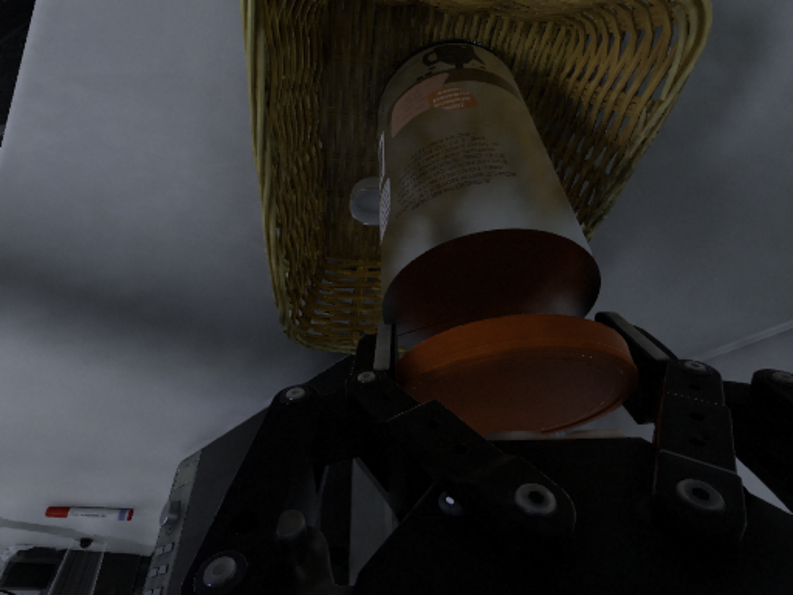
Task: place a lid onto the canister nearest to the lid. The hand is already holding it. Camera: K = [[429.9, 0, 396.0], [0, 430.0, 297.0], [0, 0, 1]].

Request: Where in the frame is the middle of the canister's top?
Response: (488, 308)
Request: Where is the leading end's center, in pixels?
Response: (504, 376)
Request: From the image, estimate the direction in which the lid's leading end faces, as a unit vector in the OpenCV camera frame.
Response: [-0.03, -0.81, 0.59]
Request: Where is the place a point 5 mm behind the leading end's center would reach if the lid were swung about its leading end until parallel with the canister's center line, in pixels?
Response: (507, 390)
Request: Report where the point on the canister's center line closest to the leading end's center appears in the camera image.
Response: (499, 358)
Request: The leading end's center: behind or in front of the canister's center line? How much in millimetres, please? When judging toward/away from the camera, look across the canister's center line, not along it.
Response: 12.6 mm behind
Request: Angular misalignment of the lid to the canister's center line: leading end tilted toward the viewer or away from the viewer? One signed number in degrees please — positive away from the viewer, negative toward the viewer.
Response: -2.6
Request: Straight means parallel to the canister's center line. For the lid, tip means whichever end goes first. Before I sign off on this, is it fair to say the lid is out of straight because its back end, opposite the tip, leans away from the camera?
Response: Yes
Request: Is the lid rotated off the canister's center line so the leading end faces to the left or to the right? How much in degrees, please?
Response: 1.1° right
